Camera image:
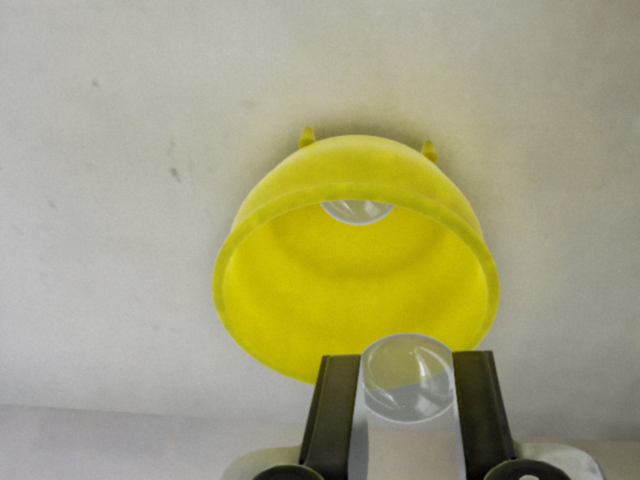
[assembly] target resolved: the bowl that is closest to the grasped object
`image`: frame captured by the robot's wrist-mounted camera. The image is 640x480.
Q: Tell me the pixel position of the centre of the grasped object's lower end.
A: (407, 366)
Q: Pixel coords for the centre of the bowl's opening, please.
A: (353, 304)
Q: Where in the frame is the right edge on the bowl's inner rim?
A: (487, 306)
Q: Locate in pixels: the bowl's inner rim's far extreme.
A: (355, 386)
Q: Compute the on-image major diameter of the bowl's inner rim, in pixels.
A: 264
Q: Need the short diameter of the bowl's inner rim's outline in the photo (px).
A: 184
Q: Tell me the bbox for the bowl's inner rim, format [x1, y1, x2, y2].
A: [223, 201, 486, 385]
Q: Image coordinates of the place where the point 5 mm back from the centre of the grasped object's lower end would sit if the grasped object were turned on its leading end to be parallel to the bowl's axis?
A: (407, 387)
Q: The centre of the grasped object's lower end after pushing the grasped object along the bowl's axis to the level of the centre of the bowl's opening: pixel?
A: (405, 303)
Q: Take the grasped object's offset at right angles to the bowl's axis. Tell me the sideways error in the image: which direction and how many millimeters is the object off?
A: Right, 10.7 mm
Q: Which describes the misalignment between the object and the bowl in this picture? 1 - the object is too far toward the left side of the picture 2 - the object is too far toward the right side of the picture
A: 2
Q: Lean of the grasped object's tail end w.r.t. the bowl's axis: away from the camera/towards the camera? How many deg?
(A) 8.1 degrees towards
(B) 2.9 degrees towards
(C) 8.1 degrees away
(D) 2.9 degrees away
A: A
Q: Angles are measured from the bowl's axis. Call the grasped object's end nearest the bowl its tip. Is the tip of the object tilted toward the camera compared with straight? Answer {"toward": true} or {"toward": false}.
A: {"toward": false}
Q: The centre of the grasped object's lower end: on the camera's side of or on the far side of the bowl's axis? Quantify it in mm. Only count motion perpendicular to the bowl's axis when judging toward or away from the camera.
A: 0.5 mm to the camera's side
